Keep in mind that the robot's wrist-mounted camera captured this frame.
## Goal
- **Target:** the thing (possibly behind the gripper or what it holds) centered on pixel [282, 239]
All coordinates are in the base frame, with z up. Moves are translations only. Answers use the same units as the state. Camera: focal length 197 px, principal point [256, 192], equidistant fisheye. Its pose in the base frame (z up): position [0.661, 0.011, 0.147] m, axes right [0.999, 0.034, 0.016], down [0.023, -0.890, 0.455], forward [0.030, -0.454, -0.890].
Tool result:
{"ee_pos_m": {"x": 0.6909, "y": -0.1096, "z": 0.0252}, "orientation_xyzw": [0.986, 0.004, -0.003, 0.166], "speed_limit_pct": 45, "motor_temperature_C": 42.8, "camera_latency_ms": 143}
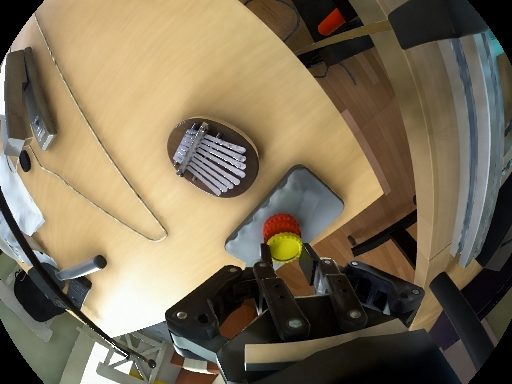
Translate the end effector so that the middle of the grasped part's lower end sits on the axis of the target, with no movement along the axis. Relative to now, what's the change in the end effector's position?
{"x": -0.0020, "y": 0.0076, "z": 0.0000}
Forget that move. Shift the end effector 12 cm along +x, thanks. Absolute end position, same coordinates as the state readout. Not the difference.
{"x": 0.8109, "y": -0.1096, "z": 0.0252}
